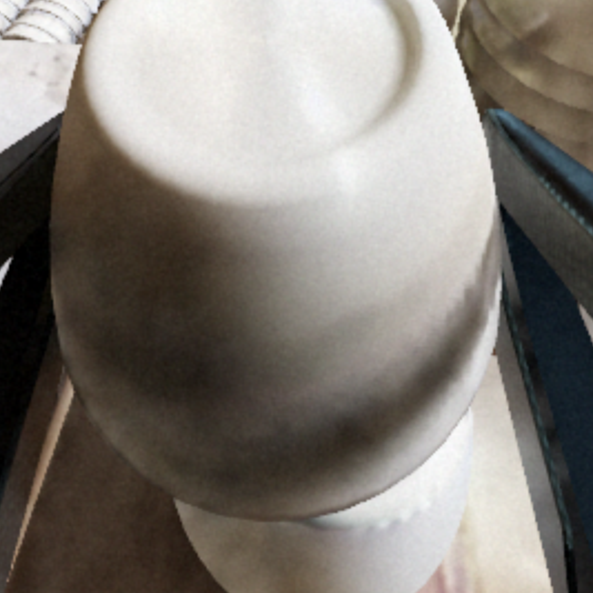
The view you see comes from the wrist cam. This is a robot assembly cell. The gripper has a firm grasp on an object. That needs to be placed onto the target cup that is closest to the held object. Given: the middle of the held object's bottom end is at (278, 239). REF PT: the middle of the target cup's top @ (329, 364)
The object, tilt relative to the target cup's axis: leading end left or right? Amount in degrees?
Right, 1°

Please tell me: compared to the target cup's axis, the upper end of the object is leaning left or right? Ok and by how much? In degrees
Left, 1°

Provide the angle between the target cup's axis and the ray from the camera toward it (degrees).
11°

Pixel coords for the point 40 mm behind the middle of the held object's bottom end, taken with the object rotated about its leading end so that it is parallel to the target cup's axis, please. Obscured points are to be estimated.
(275, 107)

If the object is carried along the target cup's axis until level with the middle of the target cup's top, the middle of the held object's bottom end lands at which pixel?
(279, 285)

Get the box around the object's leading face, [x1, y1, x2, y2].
[59, 77, 498, 522]

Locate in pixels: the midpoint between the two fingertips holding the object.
(279, 143)

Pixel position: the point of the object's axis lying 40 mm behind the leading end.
(268, 76)

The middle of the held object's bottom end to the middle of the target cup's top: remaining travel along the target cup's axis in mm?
Unclear from nearly end-on: probably 15 to 29 mm. A look from the side would help.

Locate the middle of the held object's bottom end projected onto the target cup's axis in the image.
(337, 329)

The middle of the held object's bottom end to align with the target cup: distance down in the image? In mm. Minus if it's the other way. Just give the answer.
13

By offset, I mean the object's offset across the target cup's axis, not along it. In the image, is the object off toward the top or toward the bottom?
Top

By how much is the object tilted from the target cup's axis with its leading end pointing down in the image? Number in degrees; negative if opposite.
6

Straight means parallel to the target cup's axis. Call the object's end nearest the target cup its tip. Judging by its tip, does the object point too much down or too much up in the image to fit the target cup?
down
